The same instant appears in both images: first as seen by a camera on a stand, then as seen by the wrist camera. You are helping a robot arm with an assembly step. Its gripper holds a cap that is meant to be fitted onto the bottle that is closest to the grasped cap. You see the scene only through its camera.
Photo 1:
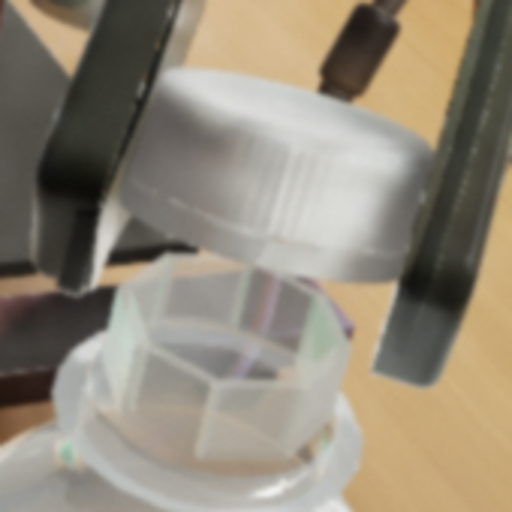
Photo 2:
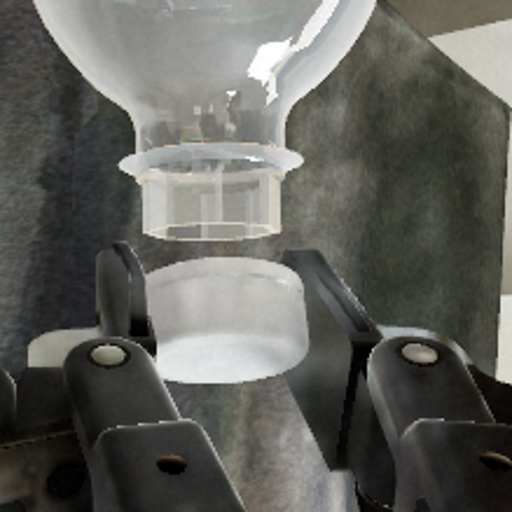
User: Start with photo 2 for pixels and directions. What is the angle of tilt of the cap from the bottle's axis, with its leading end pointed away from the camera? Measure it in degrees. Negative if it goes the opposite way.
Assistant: 17
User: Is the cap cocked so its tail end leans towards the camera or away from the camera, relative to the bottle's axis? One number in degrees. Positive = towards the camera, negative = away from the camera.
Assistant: 17
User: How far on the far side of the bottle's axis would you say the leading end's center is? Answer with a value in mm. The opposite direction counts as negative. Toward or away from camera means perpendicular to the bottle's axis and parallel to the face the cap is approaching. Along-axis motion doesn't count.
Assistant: -0.3
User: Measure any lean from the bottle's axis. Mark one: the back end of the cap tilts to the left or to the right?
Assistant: right
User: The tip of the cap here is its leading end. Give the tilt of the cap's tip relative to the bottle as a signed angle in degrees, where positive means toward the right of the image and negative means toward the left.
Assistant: -3°
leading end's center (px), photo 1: [261, 230]
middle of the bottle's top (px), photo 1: [235, 318]
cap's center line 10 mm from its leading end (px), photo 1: [289, 130]
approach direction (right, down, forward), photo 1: [-0.23, 0.87, 0.43]
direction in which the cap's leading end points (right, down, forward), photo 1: [-0.26, 0.96, 0.14]
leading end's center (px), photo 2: [215, 291]
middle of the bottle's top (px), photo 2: [212, 232]
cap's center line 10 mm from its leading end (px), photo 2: [220, 348]
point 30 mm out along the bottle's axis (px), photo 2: [216, 412]
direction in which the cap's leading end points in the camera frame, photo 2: [-0.01, -0.89, 0.45]
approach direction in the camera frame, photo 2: [0.00, -0.99, 0.16]
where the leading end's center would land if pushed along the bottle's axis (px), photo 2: [214, 232]
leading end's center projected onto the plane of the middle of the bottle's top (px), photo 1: [239, 317]
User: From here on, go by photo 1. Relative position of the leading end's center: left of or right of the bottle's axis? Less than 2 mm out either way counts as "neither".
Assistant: neither
